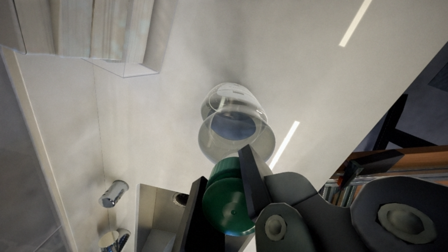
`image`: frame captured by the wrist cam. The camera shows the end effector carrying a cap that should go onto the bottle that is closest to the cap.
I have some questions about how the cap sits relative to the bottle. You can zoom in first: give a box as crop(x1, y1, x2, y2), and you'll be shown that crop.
crop(160, 132, 280, 252)
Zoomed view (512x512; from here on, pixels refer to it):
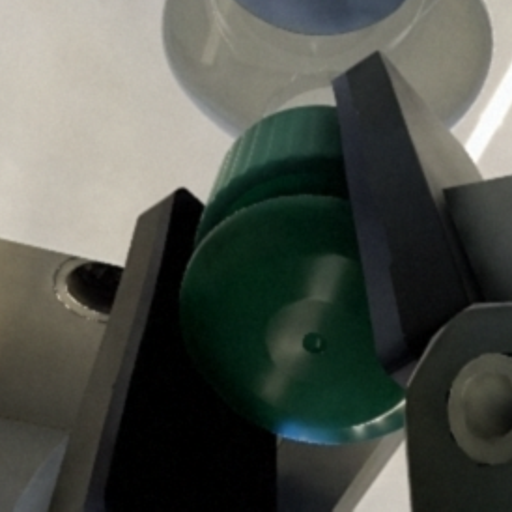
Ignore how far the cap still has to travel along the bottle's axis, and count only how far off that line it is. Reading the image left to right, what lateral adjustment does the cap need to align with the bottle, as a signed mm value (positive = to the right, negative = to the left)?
+2 mm
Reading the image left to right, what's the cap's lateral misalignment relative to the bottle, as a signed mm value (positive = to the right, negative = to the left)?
-2 mm
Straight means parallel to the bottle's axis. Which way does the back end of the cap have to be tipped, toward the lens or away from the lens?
Away from the lens
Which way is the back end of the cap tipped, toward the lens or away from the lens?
Toward the lens
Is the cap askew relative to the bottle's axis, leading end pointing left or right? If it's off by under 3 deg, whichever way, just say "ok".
right
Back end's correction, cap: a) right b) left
a
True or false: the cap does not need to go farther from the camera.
False
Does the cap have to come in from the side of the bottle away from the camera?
No
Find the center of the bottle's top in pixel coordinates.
(334, 129)
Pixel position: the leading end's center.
(323, 206)
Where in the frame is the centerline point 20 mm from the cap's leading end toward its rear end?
(315, 326)
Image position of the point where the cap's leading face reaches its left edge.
(214, 207)
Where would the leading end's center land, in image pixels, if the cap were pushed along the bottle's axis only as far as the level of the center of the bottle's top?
(318, 122)
